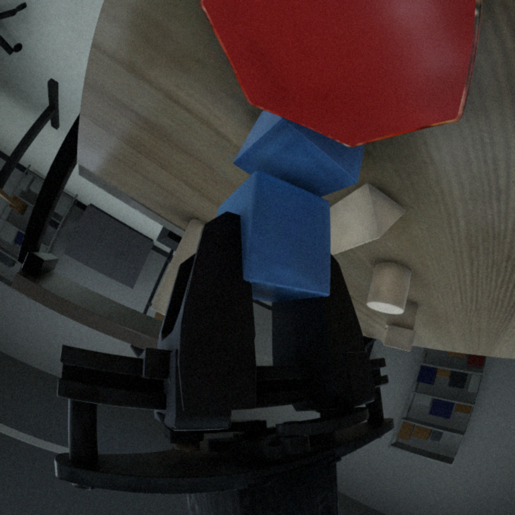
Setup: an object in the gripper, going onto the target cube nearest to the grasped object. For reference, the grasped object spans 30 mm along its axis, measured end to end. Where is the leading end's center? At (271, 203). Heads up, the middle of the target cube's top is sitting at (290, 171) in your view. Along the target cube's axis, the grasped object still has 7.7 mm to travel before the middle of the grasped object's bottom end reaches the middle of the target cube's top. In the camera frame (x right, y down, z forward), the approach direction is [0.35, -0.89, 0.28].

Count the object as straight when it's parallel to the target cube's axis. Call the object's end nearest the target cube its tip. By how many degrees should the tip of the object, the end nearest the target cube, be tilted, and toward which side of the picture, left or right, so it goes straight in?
15° to the right

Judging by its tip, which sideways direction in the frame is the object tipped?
Left

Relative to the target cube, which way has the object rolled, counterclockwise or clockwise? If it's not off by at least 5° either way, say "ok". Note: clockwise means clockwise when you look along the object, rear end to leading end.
ok

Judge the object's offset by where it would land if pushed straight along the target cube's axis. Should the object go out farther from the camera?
No

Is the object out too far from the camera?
Yes

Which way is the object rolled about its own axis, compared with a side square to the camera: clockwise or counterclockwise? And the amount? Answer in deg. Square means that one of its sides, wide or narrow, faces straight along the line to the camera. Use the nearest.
Clockwise, 30°

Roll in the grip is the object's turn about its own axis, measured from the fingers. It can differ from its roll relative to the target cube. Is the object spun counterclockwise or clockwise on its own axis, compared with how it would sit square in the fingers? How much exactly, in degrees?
Counterclockwise, 1°
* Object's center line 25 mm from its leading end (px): (265, 278)
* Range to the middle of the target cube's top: 8.1 cm
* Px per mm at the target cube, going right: 3.3
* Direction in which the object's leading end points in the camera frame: [0.09, -0.95, 0.28]
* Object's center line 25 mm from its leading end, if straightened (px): (243, 273)
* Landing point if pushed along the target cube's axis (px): (278, 185)
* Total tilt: 15°
